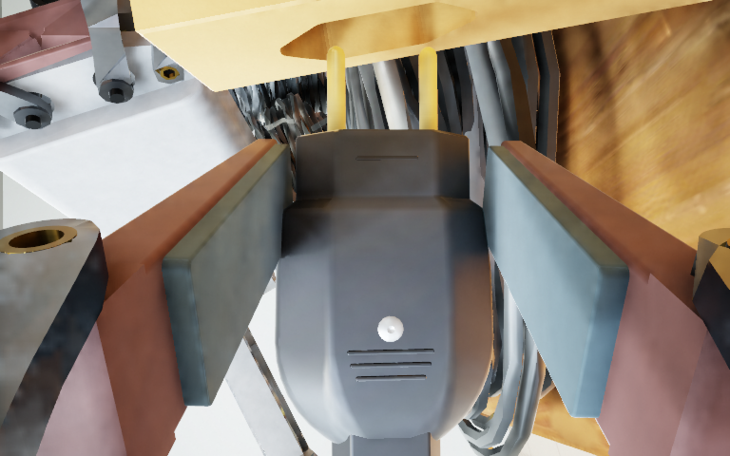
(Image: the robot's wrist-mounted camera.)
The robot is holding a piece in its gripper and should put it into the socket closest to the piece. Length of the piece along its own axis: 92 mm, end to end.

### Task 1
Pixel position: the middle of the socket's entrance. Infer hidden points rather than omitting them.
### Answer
[378, 34]
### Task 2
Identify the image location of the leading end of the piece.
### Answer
[382, 47]
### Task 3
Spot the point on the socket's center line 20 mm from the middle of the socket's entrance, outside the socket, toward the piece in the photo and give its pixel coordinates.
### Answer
[394, 129]
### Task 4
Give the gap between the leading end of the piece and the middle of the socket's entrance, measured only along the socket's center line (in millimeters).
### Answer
3.0 mm
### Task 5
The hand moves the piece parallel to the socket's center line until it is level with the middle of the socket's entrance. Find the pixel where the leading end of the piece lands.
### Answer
[379, 33]
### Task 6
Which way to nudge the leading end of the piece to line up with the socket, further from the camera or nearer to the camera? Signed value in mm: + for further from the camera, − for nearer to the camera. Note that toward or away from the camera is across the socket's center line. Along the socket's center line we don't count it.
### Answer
0.4
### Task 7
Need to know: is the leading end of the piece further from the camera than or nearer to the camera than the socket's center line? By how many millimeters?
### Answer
nearer, 0.4 mm
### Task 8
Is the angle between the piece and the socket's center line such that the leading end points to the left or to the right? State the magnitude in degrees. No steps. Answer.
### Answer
right, 9°
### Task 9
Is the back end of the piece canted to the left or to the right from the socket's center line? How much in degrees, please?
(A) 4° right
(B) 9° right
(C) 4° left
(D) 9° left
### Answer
D
